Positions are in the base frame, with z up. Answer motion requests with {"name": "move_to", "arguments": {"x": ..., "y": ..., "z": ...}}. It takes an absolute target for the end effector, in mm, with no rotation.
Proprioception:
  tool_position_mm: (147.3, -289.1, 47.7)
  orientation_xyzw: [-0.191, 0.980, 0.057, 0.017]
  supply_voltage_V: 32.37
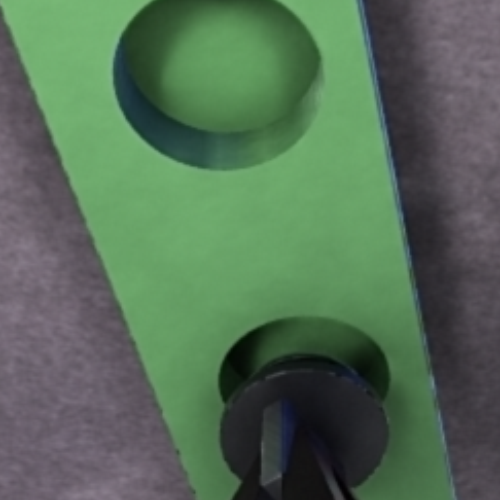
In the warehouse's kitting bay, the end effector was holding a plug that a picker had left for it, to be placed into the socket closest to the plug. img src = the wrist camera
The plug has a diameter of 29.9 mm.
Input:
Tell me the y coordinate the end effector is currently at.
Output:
-289.1
